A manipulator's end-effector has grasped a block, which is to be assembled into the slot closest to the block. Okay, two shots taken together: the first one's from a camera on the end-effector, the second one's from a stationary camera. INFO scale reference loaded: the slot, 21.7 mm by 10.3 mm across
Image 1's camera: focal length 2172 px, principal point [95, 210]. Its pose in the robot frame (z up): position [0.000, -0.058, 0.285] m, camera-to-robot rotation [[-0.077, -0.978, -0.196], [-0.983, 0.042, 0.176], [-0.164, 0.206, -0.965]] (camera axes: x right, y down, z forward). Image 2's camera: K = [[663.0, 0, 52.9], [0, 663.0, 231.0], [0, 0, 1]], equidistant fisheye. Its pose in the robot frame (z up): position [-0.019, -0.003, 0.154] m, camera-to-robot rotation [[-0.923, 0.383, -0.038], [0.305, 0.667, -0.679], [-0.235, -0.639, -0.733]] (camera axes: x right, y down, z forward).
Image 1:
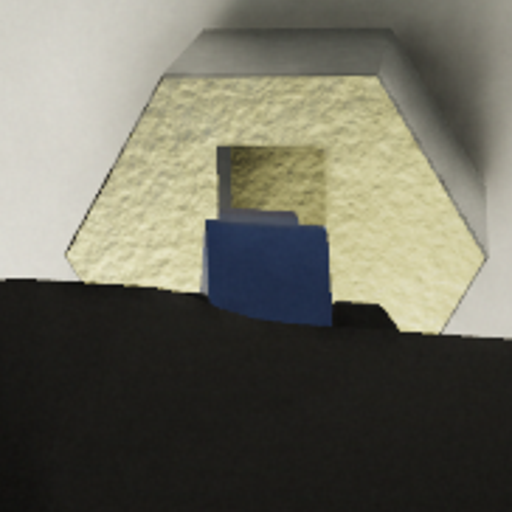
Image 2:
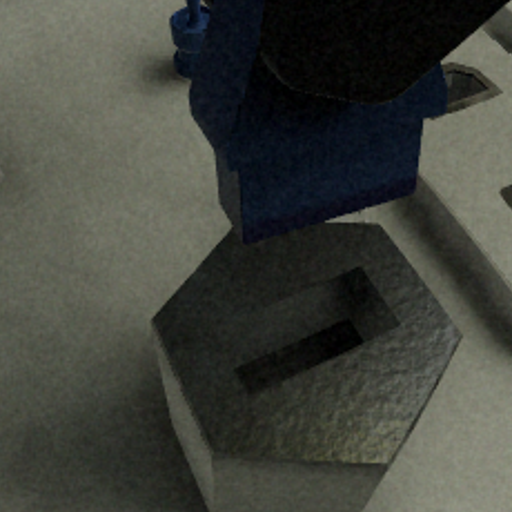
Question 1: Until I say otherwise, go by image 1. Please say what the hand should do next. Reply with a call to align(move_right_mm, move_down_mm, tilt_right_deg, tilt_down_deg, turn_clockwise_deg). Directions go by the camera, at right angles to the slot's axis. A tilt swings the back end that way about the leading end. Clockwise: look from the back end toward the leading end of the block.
align(-0.1, 0.6, -9, -2, -5)
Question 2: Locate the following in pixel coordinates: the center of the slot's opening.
[272, 257]
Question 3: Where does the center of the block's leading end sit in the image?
[249, 313]
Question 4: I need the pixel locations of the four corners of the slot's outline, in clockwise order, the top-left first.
[216, 145], [324, 144], [327, 367], [221, 365]
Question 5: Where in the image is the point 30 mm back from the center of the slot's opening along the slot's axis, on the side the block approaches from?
[240, 339]
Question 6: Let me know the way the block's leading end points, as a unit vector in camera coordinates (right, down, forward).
[0.02, -0.25, 0.97]
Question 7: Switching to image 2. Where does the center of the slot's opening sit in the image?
[308, 327]
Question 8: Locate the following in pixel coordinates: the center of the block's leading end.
[318, 197]
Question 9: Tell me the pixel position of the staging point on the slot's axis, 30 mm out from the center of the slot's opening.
[328, 149]
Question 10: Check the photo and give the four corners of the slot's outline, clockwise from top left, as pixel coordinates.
[213, 329], [360, 265], [401, 324], [247, 396]
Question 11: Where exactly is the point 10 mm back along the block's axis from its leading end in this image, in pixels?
[319, 107]
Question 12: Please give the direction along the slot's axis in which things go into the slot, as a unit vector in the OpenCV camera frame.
[0.23, 0.64, 0.73]
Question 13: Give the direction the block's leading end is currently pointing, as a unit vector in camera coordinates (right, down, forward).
[0.23, 0.75, 0.62]
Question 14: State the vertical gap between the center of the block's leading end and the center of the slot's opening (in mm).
23.8
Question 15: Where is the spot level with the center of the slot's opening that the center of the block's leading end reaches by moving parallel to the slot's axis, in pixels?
[304, 328]
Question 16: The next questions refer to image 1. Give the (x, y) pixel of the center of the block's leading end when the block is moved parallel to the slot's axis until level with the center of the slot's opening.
[273, 251]
